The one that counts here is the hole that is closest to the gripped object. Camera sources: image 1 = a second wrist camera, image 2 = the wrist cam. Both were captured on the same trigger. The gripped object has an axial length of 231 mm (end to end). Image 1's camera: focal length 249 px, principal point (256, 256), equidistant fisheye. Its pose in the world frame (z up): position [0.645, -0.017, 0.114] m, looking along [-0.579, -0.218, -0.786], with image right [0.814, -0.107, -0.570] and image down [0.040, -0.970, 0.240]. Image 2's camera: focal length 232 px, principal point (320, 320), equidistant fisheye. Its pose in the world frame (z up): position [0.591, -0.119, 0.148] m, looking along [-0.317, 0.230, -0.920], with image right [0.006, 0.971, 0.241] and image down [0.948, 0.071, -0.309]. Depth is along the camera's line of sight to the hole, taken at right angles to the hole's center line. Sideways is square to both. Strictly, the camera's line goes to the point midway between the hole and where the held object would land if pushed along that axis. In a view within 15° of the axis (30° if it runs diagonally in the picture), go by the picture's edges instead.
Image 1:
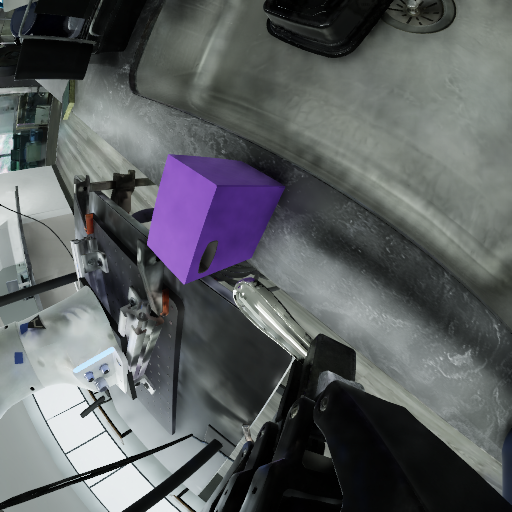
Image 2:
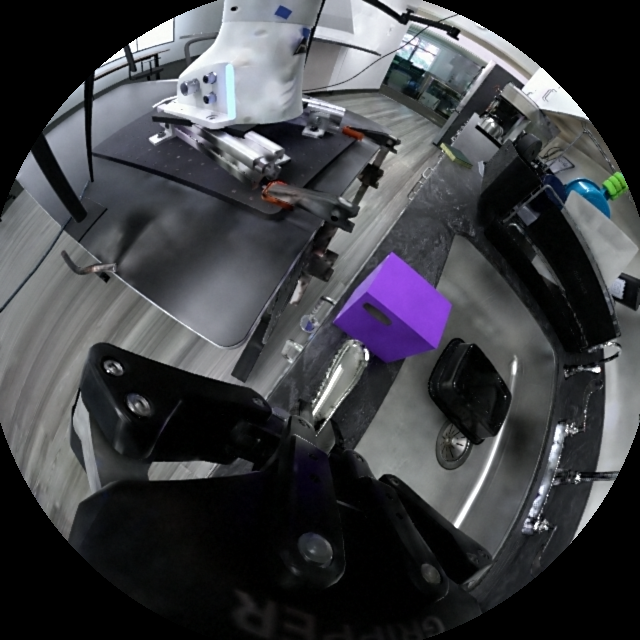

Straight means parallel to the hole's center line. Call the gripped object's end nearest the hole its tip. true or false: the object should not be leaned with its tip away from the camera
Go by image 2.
true

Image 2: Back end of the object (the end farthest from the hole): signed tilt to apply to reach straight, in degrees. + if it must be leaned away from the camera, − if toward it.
6°

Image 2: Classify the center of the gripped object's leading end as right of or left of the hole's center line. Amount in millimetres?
Right, 0.3 mm
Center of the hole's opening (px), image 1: (207, 257)
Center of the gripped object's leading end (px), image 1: (238, 284)
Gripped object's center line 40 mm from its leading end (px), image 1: (290, 336)
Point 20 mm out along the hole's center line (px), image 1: (231, 278)
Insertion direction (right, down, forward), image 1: [-0.73, -0.58, 0.36]
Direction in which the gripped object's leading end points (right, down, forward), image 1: [-0.67, -0.61, 0.43]
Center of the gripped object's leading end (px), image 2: (360, 343)
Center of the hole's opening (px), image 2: (377, 314)
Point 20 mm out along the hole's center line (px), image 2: (363, 337)
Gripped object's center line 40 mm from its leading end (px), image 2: (328, 397)
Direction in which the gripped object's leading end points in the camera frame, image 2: [0.52, -0.70, 0.48]
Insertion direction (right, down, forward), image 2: [0.54, -0.74, 0.39]
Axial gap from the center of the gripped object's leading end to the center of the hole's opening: 25.3 mm
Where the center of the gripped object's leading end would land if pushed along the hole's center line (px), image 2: (377, 314)
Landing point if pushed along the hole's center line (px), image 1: (207, 257)
